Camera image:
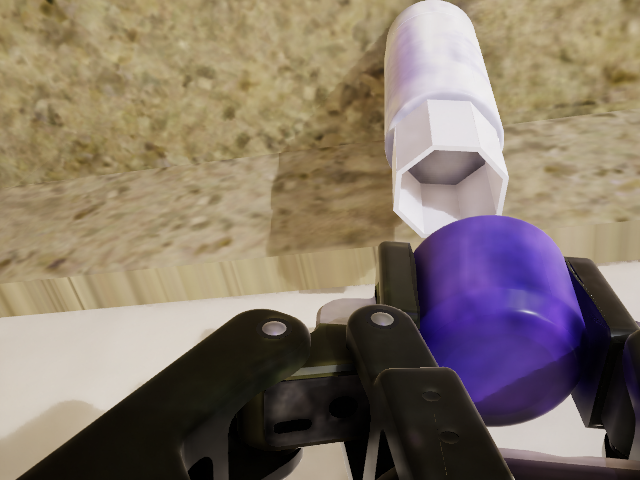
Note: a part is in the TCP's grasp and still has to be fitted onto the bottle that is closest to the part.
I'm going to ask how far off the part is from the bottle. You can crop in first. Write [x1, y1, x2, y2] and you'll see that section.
[280, 140, 620, 480]
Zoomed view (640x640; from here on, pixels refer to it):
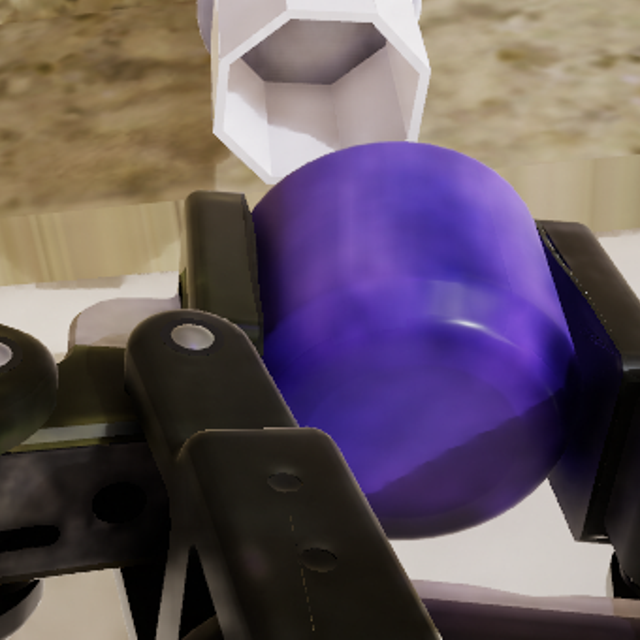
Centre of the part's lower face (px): (382, 259)
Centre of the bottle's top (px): (321, 101)
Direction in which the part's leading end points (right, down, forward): [0.07, -0.57, 0.82]
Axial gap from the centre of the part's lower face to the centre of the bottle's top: 33.8 mm
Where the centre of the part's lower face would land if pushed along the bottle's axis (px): (355, 110)
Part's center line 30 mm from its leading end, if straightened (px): (414, 439)
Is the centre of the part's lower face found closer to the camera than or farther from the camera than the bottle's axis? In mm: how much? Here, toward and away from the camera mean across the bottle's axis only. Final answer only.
Farther, 2.4 mm
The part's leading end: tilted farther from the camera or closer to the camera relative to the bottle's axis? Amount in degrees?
Farther, 1°
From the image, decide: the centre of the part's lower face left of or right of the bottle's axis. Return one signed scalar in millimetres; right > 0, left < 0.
+4.5
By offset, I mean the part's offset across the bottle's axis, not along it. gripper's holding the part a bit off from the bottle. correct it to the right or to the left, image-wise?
to the left
